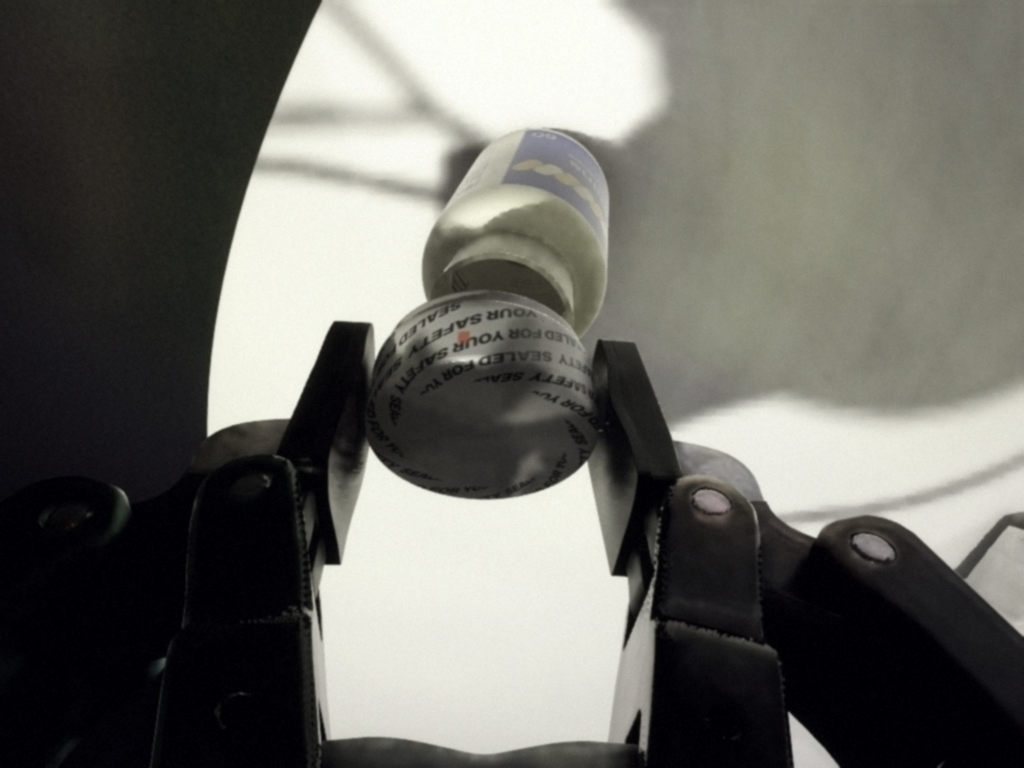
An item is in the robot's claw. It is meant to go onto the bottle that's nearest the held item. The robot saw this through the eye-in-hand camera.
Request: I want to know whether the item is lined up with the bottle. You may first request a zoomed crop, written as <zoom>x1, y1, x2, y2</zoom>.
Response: <zoom>310, 170, 710, 570</zoom>
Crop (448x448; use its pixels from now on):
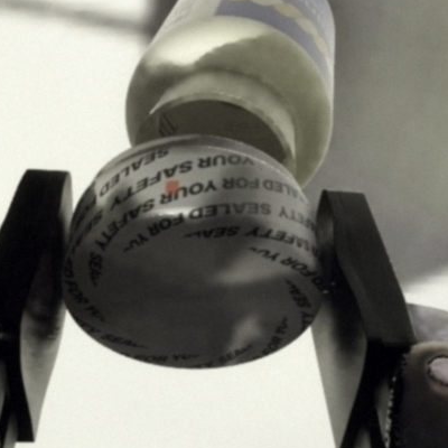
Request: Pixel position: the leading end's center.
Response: (195, 218)
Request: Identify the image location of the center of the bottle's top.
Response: (212, 171)
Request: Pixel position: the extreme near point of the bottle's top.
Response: (234, 96)
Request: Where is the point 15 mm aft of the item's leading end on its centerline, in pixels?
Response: (193, 289)
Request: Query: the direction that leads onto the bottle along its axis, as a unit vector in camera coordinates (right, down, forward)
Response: [0.13, -0.56, 0.82]
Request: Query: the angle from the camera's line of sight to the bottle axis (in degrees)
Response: 30.2°
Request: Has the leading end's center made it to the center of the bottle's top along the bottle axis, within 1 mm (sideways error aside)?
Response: No
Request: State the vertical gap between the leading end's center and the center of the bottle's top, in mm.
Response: 24 mm
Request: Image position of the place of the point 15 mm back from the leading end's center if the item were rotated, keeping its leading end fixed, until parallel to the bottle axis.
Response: (179, 272)
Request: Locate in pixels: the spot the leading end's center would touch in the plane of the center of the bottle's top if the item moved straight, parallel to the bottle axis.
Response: (215, 153)
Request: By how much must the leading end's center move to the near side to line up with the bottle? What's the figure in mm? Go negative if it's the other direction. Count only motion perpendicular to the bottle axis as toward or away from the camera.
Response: -4
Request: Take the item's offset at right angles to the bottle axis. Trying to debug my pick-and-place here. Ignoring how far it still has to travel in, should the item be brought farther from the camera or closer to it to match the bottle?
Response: Farther
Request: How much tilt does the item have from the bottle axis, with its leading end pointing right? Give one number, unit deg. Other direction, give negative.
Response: -10.7
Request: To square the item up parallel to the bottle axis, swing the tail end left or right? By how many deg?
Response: Left, 10.7°
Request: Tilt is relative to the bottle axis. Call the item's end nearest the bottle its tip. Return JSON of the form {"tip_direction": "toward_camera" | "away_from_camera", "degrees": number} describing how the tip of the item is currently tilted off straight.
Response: {"tip_direction": "toward_camera", "degrees": 11.7}
